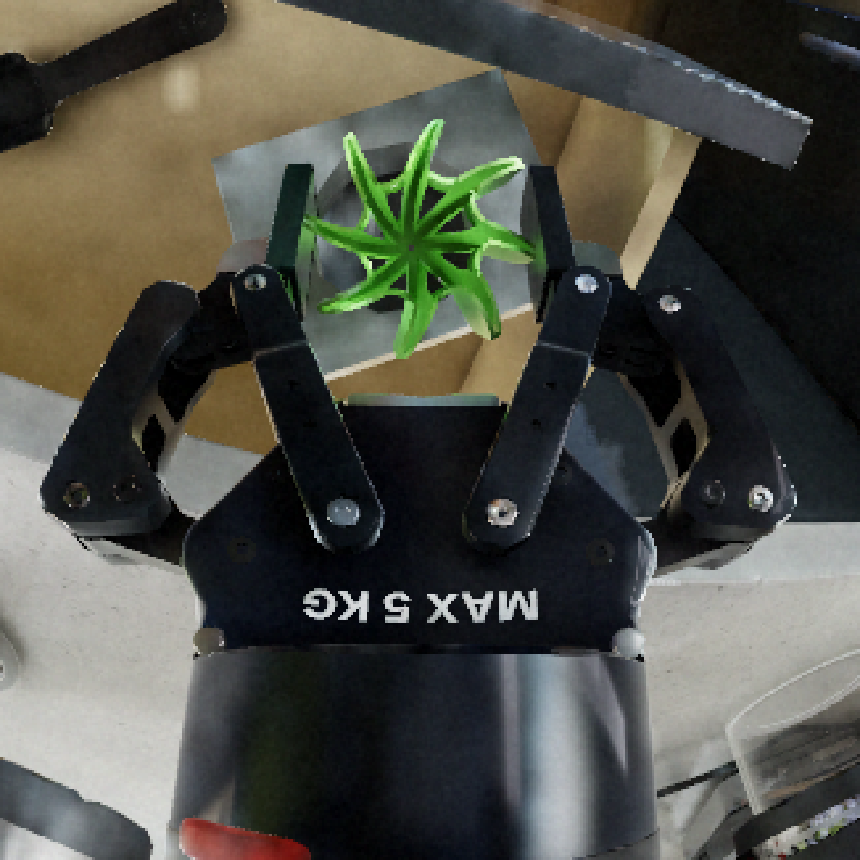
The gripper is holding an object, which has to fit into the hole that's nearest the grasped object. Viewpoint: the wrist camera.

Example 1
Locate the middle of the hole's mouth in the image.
(394, 224)
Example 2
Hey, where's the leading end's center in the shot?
(411, 248)
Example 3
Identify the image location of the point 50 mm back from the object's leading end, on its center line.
(423, 236)
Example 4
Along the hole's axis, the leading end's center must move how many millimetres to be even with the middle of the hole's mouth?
Unclear when looking along the axis: about 0 to 22 mm. A side view would settle it.
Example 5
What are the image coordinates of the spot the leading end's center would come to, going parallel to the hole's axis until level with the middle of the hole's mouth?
(409, 258)
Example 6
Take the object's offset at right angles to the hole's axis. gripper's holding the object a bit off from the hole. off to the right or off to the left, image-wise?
to the right
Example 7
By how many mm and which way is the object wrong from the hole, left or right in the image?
4.8 mm right
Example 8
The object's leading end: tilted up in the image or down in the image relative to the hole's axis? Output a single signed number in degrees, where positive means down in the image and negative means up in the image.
-8.9
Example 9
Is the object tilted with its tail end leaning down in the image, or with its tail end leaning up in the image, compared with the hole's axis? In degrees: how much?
Down, 8.9°
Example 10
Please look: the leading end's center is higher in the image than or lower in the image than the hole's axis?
Lower
